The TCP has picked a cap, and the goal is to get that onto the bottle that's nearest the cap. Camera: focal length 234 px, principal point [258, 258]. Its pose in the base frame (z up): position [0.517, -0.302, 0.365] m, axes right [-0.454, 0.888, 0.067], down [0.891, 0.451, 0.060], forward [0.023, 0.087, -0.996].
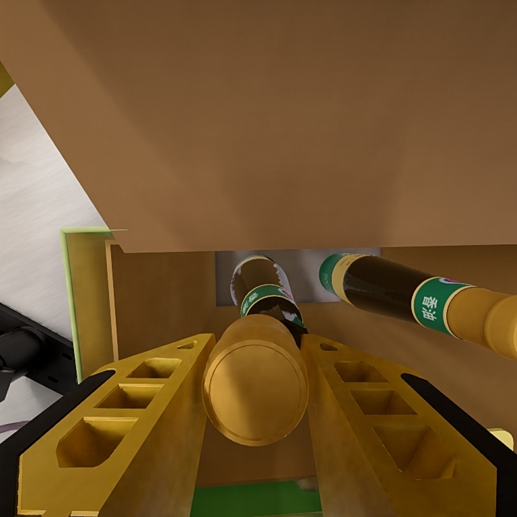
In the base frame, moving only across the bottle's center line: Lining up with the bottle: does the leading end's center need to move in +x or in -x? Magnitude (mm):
-x, 4.8 mm
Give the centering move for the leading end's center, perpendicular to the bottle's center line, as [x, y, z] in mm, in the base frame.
[-4.8, 10.7, 0.0]
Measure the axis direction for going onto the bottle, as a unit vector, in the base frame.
[0.00, 0.00, -1.00]
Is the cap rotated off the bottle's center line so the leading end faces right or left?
Right
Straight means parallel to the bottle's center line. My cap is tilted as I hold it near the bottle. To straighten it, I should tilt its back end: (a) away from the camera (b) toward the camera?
a
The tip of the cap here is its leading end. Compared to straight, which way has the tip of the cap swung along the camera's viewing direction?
Away from the camera
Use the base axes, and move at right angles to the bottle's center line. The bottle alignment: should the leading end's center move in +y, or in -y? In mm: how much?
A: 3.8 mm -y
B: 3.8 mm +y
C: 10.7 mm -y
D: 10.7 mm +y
D
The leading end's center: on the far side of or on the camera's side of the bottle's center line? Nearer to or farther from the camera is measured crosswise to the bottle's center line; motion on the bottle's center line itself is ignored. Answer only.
Camera's side
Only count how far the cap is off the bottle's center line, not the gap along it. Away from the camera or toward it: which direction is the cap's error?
Toward the camera.
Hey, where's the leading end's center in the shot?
[257, 353]
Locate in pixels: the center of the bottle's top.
[282, 349]
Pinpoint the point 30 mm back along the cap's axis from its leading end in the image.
[255, 385]
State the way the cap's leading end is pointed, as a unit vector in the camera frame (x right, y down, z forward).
[0.02, 0.07, 1.00]
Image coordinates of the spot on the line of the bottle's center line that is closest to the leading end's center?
[284, 353]
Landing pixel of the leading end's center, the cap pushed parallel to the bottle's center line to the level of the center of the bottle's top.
[256, 349]
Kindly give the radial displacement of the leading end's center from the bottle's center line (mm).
11.8 mm
